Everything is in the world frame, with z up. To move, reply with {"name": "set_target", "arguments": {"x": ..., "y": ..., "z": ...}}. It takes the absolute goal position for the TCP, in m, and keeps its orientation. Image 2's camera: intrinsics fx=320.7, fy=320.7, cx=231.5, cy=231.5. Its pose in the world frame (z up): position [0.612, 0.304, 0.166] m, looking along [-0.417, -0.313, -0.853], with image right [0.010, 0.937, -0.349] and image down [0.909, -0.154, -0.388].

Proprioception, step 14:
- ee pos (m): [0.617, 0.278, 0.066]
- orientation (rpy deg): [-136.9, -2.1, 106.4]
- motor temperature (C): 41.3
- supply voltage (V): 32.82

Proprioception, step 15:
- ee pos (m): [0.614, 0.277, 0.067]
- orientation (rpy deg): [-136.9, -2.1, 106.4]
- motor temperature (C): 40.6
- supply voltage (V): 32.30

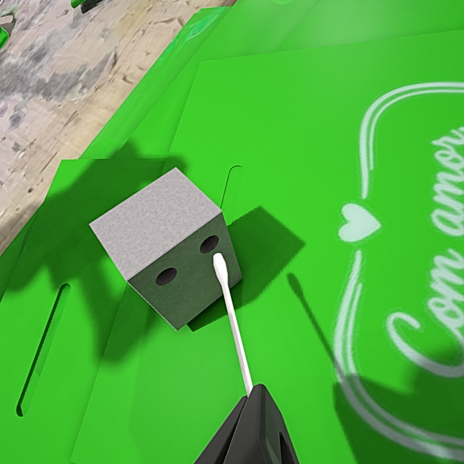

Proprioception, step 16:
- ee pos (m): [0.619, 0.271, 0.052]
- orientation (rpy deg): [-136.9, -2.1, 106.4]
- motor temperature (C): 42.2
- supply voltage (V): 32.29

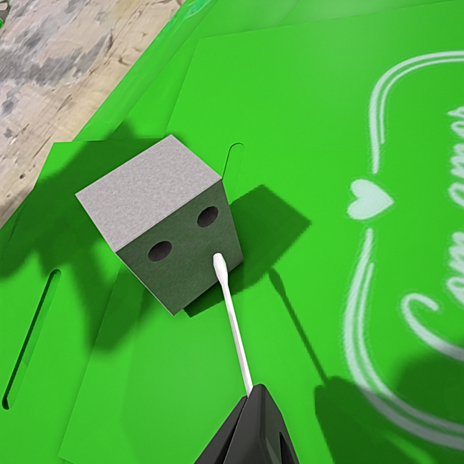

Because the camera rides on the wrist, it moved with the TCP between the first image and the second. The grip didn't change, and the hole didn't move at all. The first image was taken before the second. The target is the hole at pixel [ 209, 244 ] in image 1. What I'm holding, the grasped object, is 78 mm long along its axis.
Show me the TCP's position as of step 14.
[0.617, 0.278, 0.066]
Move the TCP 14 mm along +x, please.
{"name": "set_target", "arguments": {"x": 0.633, "y": 0.271, "z": 0.052}}
